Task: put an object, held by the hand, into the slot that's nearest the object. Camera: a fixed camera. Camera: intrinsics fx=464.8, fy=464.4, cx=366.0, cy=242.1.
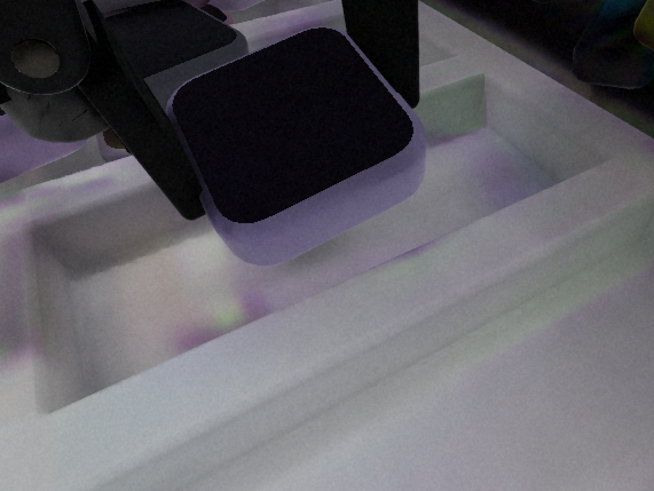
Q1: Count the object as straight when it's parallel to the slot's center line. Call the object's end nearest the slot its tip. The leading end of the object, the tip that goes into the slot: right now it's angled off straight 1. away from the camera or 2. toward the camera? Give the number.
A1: 1

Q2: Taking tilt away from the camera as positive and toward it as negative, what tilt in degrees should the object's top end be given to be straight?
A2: +15°

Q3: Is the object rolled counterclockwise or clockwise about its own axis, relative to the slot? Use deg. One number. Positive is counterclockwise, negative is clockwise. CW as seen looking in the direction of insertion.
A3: -2

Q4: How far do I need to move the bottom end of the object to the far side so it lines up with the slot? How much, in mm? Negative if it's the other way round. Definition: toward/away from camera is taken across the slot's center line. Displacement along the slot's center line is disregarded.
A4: -4

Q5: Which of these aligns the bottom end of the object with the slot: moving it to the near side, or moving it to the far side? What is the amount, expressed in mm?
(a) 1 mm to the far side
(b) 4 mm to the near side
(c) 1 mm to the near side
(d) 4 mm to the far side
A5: b

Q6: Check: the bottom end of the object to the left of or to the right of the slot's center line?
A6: Left

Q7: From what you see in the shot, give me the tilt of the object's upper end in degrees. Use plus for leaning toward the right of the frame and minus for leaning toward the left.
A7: -6°

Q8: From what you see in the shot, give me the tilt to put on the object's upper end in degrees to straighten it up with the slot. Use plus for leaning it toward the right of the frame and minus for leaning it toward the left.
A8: 6°

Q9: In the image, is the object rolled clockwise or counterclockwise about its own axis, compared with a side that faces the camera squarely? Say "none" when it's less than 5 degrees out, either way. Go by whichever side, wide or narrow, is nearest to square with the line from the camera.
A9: Counterclockwise

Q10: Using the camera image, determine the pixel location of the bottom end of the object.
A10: (302, 159)

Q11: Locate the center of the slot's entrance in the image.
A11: (335, 191)

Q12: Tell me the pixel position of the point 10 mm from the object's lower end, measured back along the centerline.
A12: (293, 131)

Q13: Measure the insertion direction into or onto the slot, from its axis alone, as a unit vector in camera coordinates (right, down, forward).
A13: [0.03, 0.68, 0.73]

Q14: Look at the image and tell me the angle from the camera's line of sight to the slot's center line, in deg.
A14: 50

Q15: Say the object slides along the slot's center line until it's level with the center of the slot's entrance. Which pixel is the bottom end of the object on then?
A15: (306, 184)
